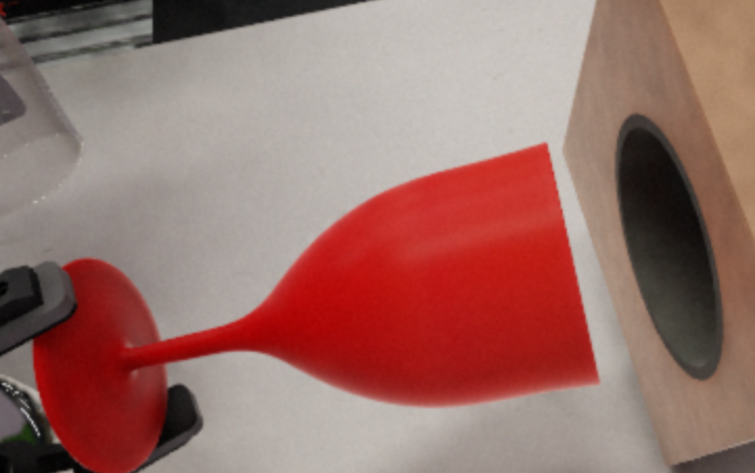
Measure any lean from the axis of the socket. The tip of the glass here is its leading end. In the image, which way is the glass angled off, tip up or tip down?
Tip down
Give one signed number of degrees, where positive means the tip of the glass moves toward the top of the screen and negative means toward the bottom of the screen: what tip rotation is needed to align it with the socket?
2
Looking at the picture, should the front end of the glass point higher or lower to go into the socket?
higher
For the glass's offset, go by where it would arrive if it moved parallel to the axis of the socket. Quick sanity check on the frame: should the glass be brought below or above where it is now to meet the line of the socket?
Below
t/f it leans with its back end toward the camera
false
